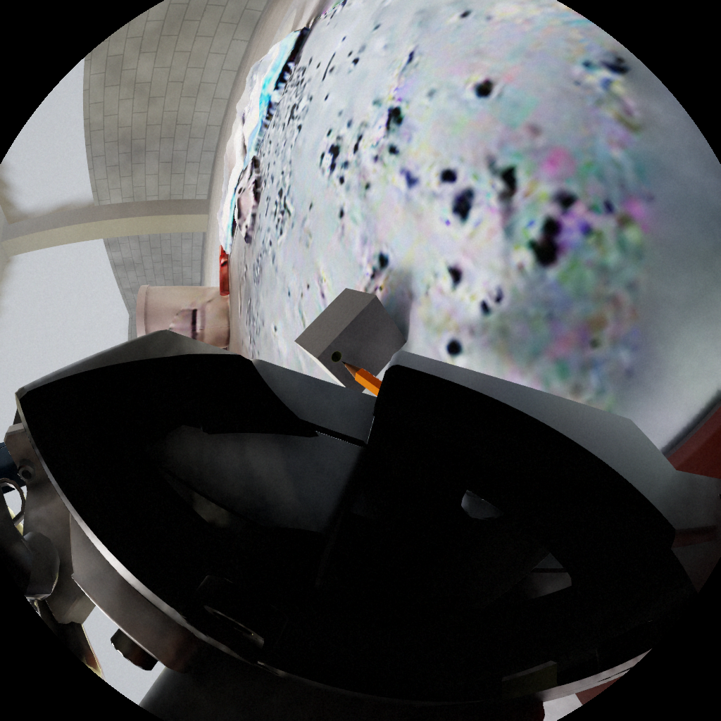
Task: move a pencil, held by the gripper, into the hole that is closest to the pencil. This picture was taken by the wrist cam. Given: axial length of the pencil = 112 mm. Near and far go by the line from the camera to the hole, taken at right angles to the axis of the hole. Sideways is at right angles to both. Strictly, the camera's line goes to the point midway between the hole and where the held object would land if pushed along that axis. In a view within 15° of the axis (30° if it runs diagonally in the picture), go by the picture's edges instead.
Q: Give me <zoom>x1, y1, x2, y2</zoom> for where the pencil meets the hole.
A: <zoom>300, 340, 400, 440</zoom>
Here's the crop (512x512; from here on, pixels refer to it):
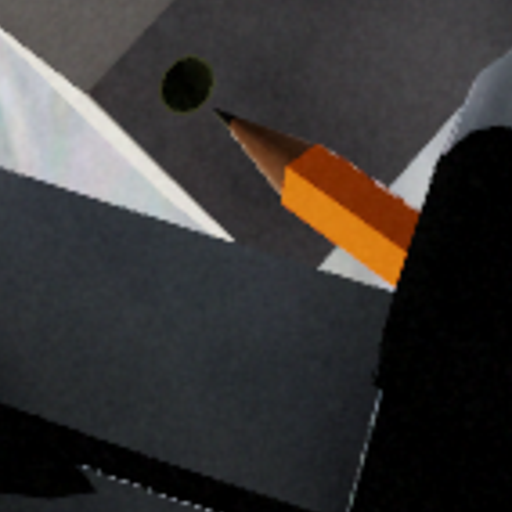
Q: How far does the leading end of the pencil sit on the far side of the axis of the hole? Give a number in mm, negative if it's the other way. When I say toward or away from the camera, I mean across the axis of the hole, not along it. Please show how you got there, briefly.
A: Leading end at [214, 109], hole at [187, 85]
Gap along the axis ≈ 0.1 mm
Pushed straight in, it lands at [213, 109]
Its miss has a component of 35.6 px away from the camera
Scale that way ≈ 7.78 px/mm
Offset = 35.6 / 7.78 = 4.6 mm
Final answer: 4.6
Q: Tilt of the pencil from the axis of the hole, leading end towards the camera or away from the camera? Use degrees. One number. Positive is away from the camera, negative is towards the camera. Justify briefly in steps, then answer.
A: If it were straight, the pencil would be seen about 36° from end-on
It's seen about 43° from end-on
Its back end leans 43 - 36 = 7° away from the camera, so its leading end points towards the camera
Final answer: -7
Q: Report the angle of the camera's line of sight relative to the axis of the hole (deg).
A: 34
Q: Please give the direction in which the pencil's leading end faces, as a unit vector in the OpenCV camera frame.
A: [-0.60, -0.40, 0.69]
